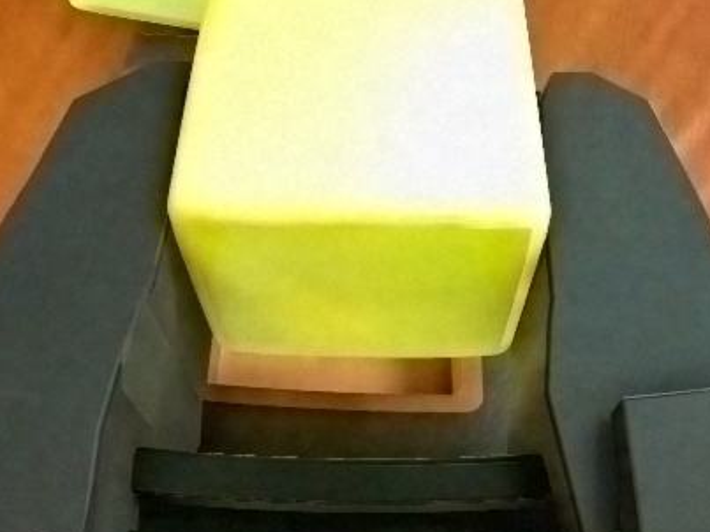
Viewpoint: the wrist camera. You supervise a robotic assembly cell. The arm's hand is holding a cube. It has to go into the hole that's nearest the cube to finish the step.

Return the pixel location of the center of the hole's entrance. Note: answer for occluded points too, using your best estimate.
[330, 278]
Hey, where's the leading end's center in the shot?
[365, 238]
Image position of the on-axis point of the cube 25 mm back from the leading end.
[360, 97]
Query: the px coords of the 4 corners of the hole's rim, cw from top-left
[221, 175], [455, 183], [462, 394], [185, 381]
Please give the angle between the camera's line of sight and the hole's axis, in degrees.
32°
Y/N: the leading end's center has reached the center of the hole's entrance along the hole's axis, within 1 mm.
no
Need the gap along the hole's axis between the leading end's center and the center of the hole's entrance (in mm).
18 mm
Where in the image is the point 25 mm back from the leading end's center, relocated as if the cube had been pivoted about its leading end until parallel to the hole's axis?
[362, 78]
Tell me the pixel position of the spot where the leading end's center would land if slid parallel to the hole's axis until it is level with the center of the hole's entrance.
[367, 318]
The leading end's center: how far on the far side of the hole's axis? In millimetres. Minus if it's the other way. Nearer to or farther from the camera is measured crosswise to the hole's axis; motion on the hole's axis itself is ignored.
-6
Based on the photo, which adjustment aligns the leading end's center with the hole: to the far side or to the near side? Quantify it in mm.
far side, 6 mm
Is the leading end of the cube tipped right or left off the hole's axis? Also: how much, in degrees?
right, 1°
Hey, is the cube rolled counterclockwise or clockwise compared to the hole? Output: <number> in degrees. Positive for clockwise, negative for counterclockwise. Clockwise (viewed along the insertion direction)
-1
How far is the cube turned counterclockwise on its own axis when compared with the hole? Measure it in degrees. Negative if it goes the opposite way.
+1
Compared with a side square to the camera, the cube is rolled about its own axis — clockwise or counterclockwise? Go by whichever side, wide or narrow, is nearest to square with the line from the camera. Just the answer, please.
clockwise
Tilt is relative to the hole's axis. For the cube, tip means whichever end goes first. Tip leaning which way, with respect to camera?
Away from the camera.
